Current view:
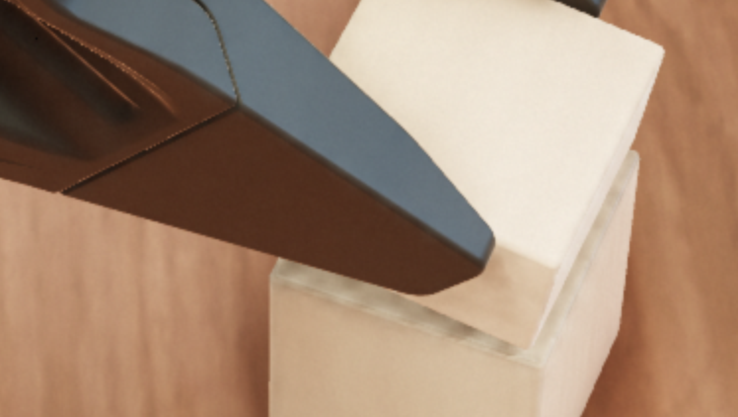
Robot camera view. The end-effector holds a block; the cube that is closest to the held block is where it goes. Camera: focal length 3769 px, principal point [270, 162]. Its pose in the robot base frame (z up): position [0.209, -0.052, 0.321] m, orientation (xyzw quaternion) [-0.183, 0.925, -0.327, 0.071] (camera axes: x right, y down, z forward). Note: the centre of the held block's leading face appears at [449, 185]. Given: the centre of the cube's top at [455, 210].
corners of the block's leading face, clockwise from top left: [375, 24], [635, 136], [529, 356], [258, 236]
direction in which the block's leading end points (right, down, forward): [-0.12, 0.57, 0.81]
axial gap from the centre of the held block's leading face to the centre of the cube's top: 4 mm
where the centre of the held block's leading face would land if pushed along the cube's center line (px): [448, 211]
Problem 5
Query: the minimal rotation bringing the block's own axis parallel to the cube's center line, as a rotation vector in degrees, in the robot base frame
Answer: [1, 9, 0]
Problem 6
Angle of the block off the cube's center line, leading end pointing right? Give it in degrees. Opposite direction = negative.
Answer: -8
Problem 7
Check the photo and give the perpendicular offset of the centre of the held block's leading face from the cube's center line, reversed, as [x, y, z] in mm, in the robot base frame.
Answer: [-0.5, -0.3, 0.0]
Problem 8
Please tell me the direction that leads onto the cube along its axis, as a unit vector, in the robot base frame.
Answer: [0.00, 0.00, -1.00]
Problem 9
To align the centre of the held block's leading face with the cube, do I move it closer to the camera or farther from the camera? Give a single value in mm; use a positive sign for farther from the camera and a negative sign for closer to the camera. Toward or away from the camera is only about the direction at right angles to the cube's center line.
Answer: 0
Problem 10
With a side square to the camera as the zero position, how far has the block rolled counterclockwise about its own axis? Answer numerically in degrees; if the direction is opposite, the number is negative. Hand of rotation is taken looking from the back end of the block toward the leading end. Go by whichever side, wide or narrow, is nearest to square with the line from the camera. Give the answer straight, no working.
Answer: -9
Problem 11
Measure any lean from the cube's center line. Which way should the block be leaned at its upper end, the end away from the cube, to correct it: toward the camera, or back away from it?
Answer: Back away from it
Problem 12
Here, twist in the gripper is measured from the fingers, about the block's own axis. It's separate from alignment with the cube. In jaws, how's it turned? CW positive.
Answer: +2°
